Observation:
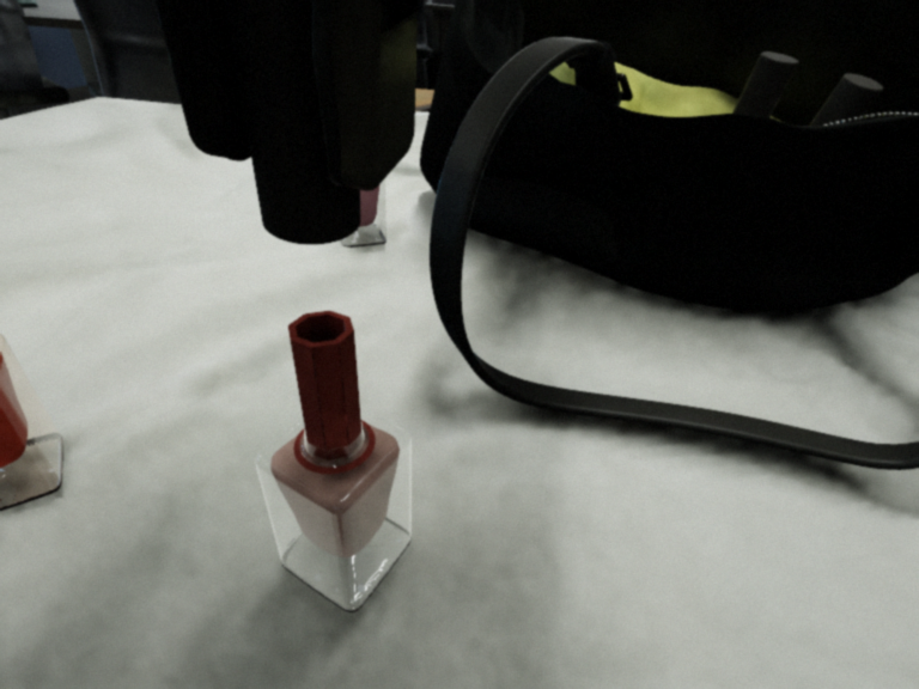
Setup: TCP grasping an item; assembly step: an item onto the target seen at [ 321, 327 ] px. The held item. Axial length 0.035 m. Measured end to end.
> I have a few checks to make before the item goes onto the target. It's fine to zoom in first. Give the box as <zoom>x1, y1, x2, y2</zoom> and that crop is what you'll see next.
<zoom>40, 0, 590, 550</zoom>
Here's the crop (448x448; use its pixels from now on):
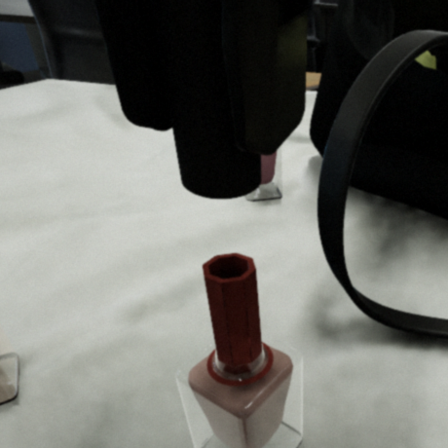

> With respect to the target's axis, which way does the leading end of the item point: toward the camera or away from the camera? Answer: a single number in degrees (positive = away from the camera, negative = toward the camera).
7

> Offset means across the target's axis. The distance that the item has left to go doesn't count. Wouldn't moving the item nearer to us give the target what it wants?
Yes

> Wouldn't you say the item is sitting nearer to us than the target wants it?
No

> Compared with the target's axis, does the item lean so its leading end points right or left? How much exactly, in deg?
Left, 1°

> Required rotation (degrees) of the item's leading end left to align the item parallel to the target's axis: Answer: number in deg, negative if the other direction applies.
-1
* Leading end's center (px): [222, 179]
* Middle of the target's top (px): [229, 266]
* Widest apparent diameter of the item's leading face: 80 px
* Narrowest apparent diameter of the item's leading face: 38 px
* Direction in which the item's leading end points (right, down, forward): [-0.11, 0.74, 0.67]
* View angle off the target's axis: 56°
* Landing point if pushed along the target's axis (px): [231, 256]
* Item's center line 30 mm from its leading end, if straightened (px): [203, 17]
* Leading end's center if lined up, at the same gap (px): [219, 188]
